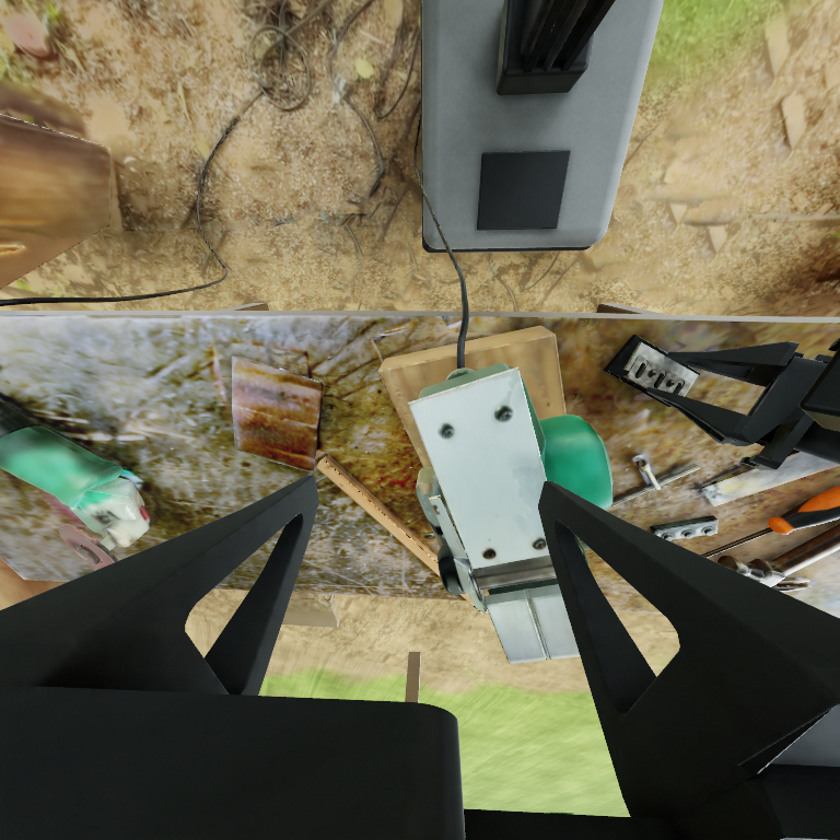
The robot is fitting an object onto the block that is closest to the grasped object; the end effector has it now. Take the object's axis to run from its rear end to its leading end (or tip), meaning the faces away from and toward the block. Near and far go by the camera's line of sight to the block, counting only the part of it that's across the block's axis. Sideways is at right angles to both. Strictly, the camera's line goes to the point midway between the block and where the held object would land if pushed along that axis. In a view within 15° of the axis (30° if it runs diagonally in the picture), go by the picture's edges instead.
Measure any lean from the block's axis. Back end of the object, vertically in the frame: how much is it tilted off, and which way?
15.7°, up
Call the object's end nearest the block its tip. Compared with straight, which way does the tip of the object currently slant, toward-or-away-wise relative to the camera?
Toward the camera
